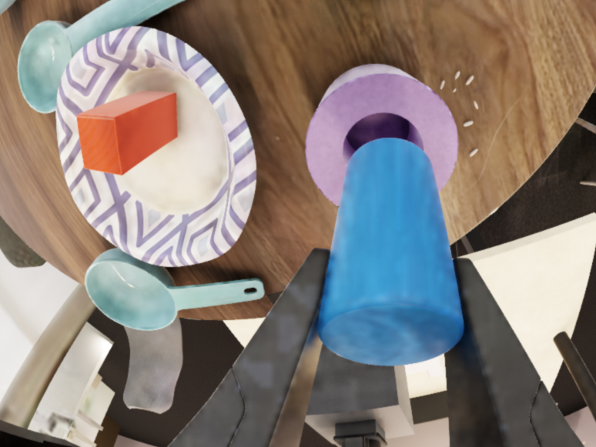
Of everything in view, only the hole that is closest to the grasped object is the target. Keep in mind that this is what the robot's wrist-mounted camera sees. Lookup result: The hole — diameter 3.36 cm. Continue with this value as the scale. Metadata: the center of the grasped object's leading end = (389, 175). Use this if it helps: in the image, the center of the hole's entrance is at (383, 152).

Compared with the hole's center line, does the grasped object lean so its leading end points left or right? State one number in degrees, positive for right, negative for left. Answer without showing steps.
7
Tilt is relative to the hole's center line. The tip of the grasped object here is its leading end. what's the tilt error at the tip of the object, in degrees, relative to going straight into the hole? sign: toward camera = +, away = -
+8°
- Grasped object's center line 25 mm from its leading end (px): (390, 225)
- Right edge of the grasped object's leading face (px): (432, 167)
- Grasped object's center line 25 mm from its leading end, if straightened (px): (399, 213)
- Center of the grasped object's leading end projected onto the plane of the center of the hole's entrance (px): (383, 151)
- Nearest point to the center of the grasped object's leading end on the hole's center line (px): (389, 176)
